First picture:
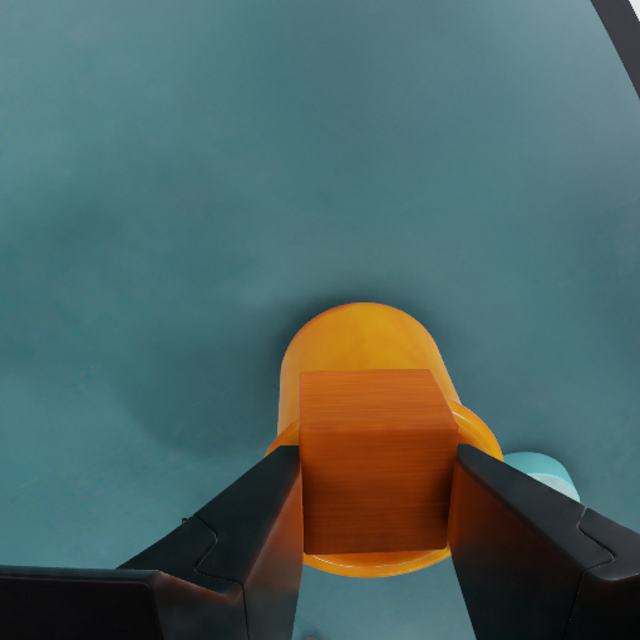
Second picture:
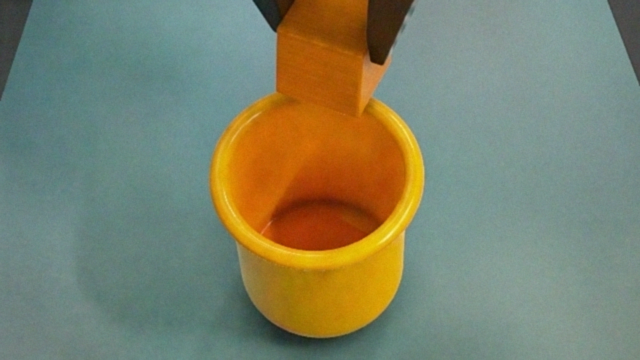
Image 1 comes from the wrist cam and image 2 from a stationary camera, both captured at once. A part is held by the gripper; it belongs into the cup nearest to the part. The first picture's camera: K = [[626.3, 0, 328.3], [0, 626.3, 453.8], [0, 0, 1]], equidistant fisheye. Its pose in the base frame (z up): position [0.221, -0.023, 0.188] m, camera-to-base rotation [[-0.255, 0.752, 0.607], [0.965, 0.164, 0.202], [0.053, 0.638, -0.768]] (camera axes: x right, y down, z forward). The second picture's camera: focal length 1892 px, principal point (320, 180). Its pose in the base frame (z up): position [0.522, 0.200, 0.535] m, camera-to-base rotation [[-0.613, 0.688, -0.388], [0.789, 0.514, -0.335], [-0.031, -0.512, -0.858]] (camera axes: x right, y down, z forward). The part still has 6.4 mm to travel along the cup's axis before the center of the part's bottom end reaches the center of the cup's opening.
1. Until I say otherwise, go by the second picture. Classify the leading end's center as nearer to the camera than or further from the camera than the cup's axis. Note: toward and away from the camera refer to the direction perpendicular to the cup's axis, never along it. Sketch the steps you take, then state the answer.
The second picture: leading end at (333, 77), cup at (316, 171)
The first picture: leading end at (365, 427), cup at (383, 501)
Let g be the gap along the axis, d the offset away from the second picture's camera, and s the offset to the right in the second picture
s ≈ 6.3 mm
In the second picture it looks 26.2 mm out along the axis: 0.52 g + 0.86 d - 0.01 s = 26.2
In the first picture it looks -15.1 mm out along the axis: 0.7 g - 0.69 d - 0.19 s = -15.1
Solving: g = 6.4 mm, d = 26.7 mm
=> further
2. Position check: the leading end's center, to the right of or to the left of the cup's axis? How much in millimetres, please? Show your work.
Leading end at (333, 77), cup at (316, 171)
Gap along the axis ≈ 6.4 mm
Pushed straight in, it lands at (334, 89)
Its miss has a component of 22.1 px to the right
Scale that way ≈ 3.53 px/mm
Offset = 22.1 / 3.53 = 6.3 mm
=> 6.3 mm right
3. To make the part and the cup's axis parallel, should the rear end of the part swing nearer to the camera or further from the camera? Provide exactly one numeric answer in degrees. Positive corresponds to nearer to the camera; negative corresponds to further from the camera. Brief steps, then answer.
If it were straight, the part would be seen about 34° from end-on
It's seen about 44° from end-on
Its rear end leans 44 - 34 = 10° further from the camera, so its leading end points nearer to the camera
=> 10
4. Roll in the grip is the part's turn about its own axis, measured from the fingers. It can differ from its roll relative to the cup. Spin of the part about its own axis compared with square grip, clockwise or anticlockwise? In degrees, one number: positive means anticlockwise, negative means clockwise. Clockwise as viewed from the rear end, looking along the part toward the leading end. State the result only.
0
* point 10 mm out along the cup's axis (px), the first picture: (388, 532)
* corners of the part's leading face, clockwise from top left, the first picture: (299, 369), (431, 367), (424, 479), (303, 483)
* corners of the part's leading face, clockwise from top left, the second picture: (309, 35), (391, 61), (358, 120), (274, 92)
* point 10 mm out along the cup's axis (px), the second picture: (315, 152)
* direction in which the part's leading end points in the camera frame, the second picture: [-0.03, 0.66, 0.75]
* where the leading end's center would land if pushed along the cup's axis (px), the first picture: (362, 408)
